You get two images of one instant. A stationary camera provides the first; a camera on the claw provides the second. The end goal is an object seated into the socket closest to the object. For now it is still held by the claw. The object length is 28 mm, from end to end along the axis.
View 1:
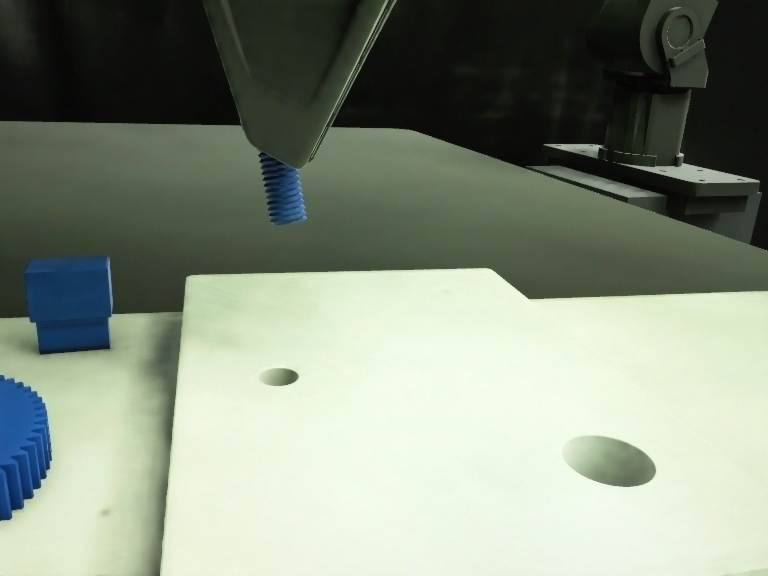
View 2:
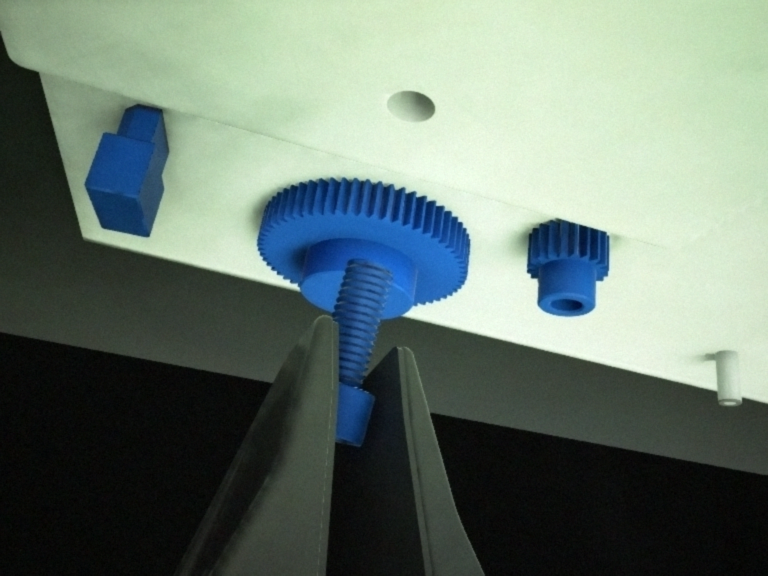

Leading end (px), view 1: (288, 221)
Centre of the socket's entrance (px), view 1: (278, 376)
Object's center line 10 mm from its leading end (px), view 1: (280, 175)
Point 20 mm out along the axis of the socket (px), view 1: (278, 294)
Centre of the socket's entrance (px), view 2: (410, 107)
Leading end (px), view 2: (371, 268)
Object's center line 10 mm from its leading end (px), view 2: (354, 325)
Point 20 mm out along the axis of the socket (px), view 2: (396, 198)
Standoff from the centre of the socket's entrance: 36 mm
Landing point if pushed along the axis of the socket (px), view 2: (399, 95)
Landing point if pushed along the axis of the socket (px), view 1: (287, 369)
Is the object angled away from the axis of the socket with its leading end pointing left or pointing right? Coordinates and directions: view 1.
Right
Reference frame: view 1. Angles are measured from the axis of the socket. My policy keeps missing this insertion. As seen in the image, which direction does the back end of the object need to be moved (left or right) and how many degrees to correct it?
Right, 10 degrees
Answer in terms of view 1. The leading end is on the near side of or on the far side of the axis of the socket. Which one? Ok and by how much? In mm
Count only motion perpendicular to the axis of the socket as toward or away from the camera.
3 mm to the far side
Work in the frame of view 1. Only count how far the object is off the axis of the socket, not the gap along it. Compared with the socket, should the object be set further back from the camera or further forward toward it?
Further forward
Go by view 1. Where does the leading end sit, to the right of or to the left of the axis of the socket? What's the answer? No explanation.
Right
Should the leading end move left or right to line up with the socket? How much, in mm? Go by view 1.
2 mm left
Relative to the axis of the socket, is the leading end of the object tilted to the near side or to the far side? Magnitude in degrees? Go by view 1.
4° to the near side
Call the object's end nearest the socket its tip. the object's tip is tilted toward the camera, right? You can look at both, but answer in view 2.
yes
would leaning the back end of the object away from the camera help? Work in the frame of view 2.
no
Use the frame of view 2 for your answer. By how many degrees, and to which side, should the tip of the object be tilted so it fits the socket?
7° to the left
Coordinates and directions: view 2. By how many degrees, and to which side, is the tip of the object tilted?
7° to the right
